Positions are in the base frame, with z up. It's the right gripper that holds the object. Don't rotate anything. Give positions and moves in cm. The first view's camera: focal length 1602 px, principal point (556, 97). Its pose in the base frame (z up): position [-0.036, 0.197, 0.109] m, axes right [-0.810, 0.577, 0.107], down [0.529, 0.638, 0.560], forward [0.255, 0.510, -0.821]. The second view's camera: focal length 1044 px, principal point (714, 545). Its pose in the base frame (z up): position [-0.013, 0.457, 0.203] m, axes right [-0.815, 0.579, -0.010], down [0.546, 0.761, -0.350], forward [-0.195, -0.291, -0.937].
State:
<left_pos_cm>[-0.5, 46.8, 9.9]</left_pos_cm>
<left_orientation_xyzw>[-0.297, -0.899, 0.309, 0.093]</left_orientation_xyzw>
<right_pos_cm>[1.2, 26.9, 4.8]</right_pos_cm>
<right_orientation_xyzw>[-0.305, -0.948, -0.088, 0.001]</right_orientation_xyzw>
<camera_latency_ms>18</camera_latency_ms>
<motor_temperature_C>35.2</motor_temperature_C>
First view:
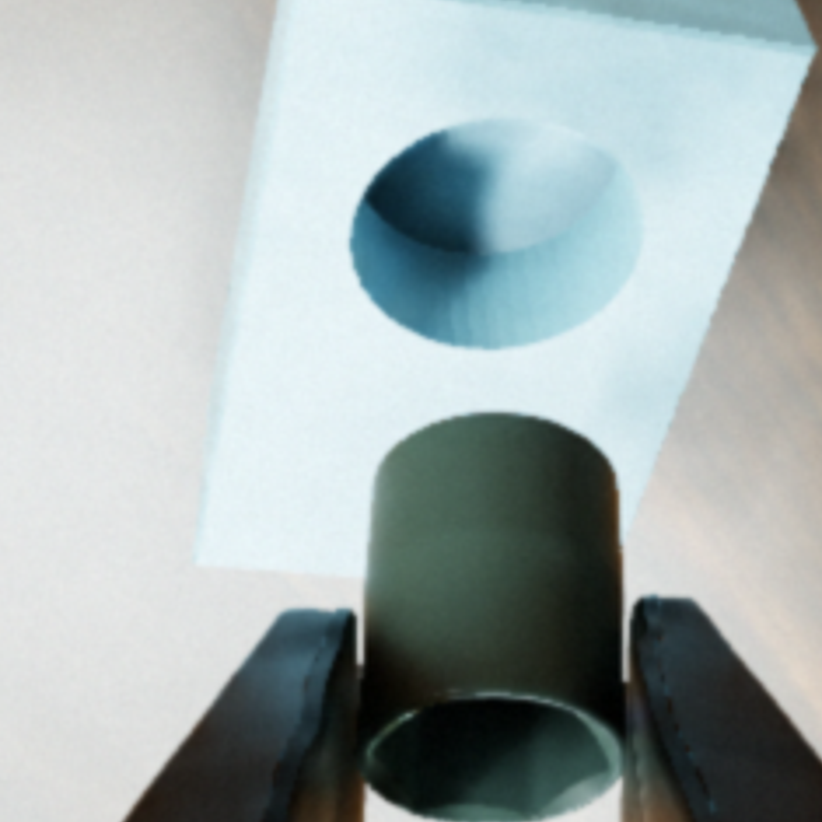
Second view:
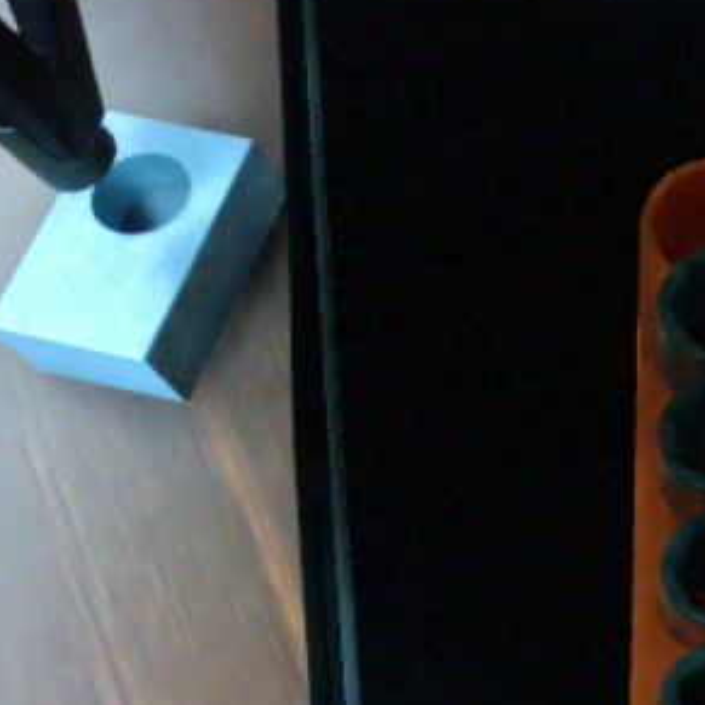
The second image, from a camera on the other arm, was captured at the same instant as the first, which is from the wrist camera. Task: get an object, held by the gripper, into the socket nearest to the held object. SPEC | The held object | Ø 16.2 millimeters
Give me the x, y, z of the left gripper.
[-0.5, 46.8, 9.9]
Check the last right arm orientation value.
[-0.305, -0.948, -0.088, 0.001]
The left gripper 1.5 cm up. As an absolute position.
[-0.5, 46.8, 11.4]
